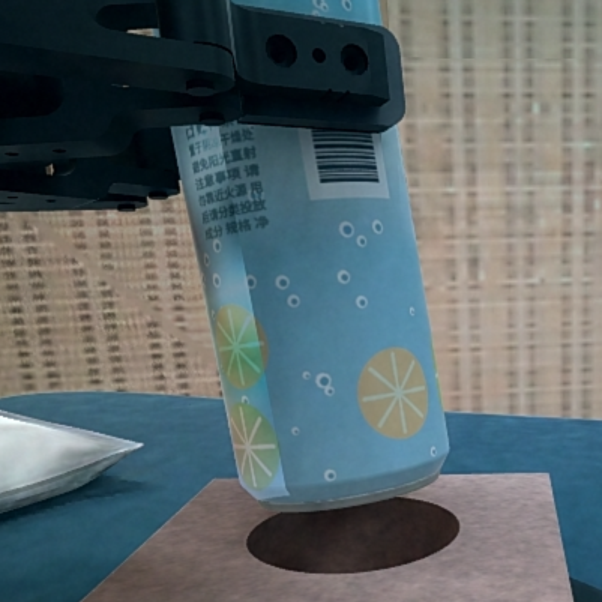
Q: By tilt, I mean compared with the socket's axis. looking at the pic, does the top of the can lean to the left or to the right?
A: left

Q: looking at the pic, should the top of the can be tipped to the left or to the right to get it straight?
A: right

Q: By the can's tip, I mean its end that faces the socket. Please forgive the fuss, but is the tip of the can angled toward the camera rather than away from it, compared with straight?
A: Yes

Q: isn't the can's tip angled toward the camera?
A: yes

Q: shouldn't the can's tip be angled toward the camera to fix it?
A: no
